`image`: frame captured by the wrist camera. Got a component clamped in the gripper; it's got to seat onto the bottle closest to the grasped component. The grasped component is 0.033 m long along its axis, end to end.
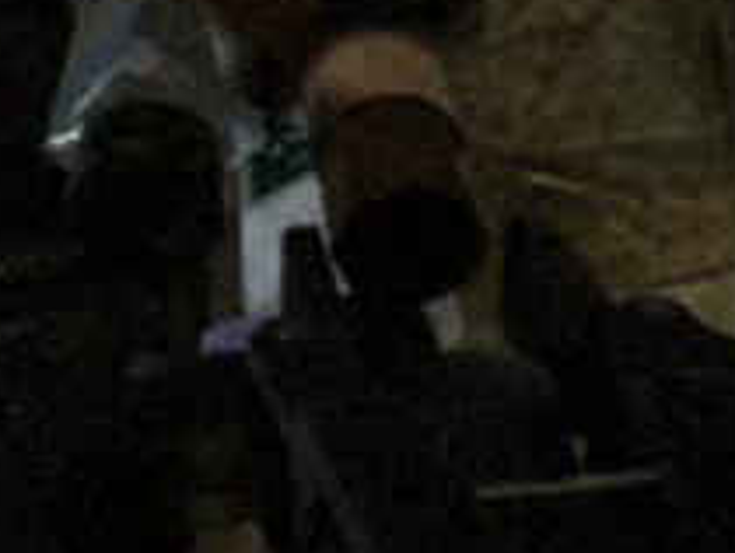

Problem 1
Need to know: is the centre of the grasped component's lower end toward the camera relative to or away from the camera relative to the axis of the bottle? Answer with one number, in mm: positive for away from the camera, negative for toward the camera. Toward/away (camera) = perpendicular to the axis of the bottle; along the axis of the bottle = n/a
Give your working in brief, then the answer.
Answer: Leading end at (451, 413), bottle at (412, 249)
Gap along the axis ≈ 25.7 mm
Pushed straight on, it lands at (425, 296)
Its miss has a component of 48.5 px away from the camera
Scale that way ≈ 4.69 px/mm
Offset = 48.5 / 4.69 = 10.3 mm
Final answer: 10.3
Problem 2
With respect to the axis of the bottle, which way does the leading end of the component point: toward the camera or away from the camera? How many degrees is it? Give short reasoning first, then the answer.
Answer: If it were straight, the component would be seen about 49° from end-on
It's seen about 54° from end-on
Its rear end leans 54 - 49 = 5° away from the camera, so its leading end points toward the camera
Final answer: toward, 5°
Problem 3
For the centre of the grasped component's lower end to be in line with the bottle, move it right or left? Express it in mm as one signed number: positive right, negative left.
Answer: -0.4
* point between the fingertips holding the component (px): (411, 268)
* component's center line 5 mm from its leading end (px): (457, 440)
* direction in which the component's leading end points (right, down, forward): [0.02, -0.60, 0.80]
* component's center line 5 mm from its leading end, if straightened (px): (457, 439)
